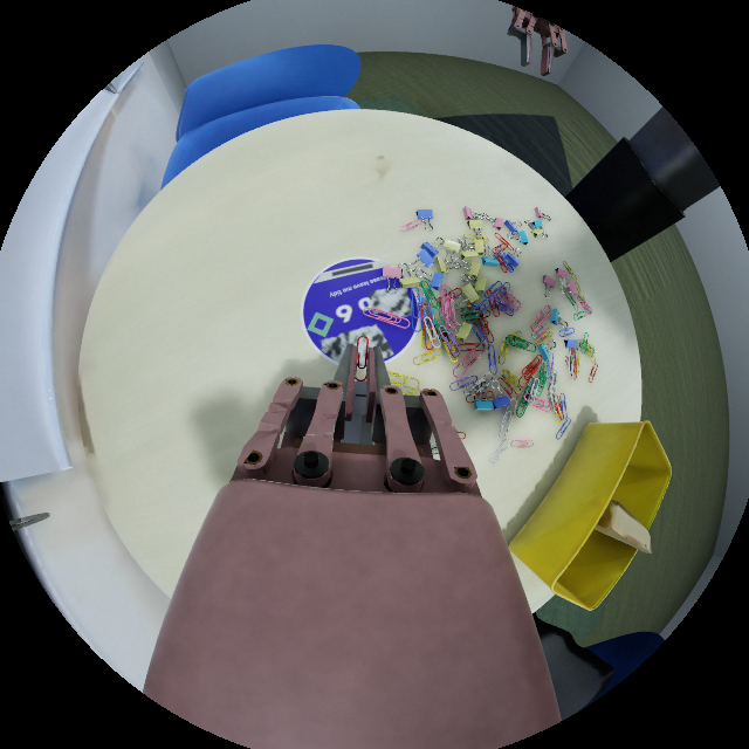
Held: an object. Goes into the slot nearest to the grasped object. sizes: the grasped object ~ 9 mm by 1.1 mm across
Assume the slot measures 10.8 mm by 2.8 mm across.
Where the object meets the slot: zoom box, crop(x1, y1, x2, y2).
crop(320, 330, 440, 450)
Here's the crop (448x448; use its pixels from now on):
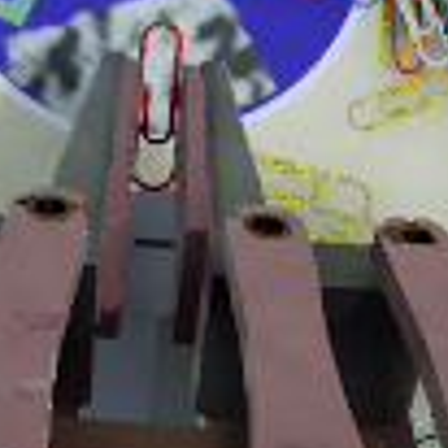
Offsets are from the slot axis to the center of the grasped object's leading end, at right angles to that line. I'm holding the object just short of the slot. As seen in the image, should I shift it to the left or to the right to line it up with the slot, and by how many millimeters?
To the right, 2.8 mm
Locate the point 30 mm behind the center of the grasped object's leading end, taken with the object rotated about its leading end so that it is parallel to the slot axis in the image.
[167, 40]
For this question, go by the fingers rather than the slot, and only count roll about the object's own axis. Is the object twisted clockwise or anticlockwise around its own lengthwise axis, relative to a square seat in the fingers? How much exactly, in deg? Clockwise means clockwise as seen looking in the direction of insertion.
Can't tell exactly from this view: somewhere between 9° clockwise and 33° anticlockwise. A closer look or another angle would help.
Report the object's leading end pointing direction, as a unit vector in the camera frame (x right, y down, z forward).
[-0.10, 0.89, 0.45]
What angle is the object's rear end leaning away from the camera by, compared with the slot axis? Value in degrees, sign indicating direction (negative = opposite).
0
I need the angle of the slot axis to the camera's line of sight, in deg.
58°
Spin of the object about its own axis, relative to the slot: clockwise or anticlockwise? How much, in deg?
Can't tell exactly from this view: probably between 27° clockwise and 14° anticlockwise. I'd look again from closer, or from another side.
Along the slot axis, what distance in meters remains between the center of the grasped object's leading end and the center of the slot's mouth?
0.0105 m
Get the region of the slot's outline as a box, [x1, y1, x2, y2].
[133, 238, 189, 249]
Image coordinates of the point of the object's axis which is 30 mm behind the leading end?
[165, 40]
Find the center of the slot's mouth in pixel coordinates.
[161, 243]
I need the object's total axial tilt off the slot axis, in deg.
0°
